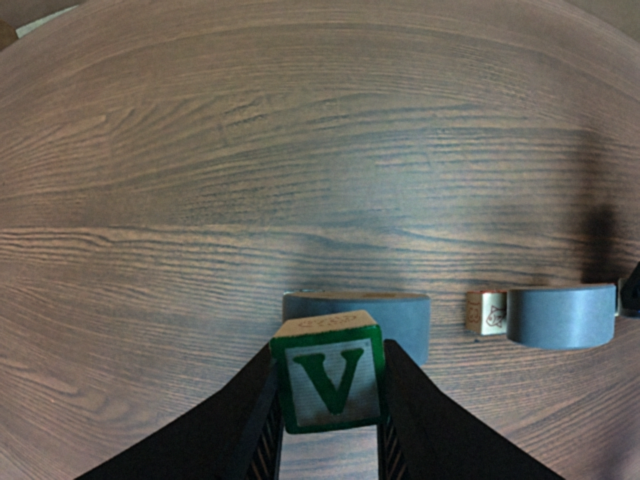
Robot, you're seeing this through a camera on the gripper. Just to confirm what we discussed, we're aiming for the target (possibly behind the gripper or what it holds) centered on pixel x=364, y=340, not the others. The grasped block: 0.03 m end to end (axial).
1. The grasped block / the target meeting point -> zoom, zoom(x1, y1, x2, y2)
zoom(240, 270, 440, 470)
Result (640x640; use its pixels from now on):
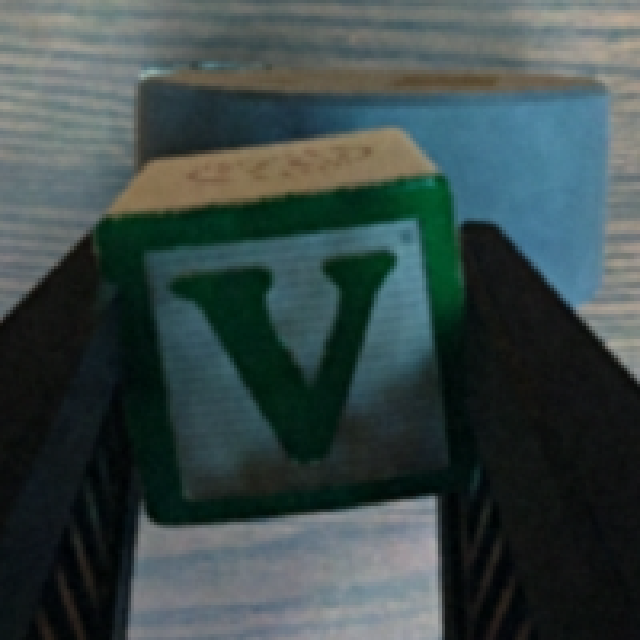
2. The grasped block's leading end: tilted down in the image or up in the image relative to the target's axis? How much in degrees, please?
Up, 1°
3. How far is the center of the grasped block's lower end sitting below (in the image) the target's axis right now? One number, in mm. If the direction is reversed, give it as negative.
2.4
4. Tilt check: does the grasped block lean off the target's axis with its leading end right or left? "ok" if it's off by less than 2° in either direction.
ok
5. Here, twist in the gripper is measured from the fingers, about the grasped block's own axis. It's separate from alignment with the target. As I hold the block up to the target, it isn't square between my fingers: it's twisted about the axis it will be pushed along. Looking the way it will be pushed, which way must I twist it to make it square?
Clockwise
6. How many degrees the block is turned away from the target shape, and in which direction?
9° counterclockwise
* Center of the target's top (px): (398, 226)
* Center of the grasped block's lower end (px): (291, 271)
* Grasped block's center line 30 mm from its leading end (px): (293, 367)
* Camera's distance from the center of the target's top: 12.4 cm
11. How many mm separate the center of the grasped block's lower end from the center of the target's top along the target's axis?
Can't tell exactly when looking along the axis: about 7 to 20 mm. A side view would help.
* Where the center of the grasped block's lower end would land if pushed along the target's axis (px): (290, 246)
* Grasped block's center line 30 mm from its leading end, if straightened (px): (294, 358)
